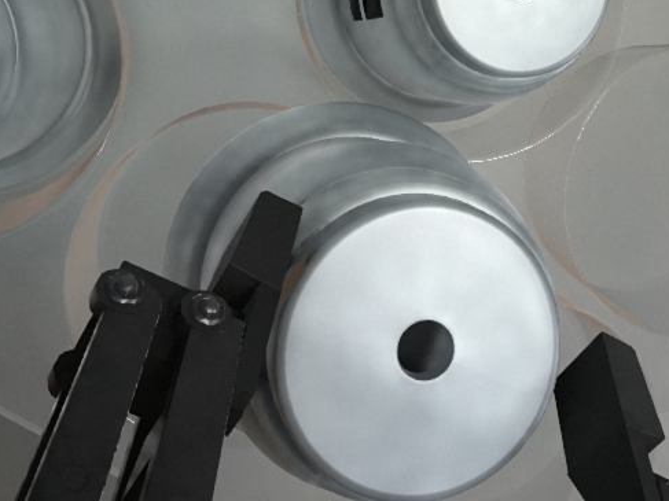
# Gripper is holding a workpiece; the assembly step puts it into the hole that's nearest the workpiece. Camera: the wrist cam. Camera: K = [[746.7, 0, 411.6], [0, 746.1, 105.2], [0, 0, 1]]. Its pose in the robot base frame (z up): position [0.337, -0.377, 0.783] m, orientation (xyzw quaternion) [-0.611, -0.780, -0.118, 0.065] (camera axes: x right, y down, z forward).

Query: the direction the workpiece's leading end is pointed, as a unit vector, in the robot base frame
[0.16, 0.02, -0.99]

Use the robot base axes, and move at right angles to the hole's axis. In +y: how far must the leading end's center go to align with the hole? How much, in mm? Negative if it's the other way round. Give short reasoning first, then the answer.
Move right ≈ -23.8 mm, along [-0.48, 0.88, 0.00]
Move away from the camera ≈ 1.6 mm, along [0.88, 0.48, 0.00]
y: -23.8 × 0.88 + 1.6 × 0.48 = -20.2 mm
Final answer: -20.2

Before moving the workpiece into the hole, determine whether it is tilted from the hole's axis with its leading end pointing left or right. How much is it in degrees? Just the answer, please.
3 degrees left

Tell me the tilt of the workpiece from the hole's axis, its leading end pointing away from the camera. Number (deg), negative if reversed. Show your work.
Leading end at (340, 272)
50 mm back along its center line: (382, 310)
If it were straight, that would be at (378, 350)
The difference has a component of 35.7 px toward the camera
At about 4.6 px/mm, that's 35.7 / 4.6 = 7.8 mm
Its back end leans asin(7.8 / 50) = 9° that way, so its leading end points away from the camera
Final answer: 9

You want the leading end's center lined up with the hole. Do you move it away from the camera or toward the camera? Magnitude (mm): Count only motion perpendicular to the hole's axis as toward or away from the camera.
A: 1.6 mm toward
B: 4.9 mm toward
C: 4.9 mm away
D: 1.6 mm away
D

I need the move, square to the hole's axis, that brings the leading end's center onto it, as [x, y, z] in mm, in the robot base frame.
[12.9, -20.0, 0.0]

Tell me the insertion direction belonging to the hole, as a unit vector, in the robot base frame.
[0.00, 0.00, -1.00]

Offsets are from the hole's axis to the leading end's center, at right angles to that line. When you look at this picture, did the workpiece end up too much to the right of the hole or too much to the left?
right

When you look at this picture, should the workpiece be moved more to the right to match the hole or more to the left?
left
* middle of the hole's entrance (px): (252, 281)
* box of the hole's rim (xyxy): [62, 107, 422, 447]
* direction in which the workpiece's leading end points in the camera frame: [-0.26, 0.06, 0.96]
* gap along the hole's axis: 19.8 mm
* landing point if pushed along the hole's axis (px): (330, 250)
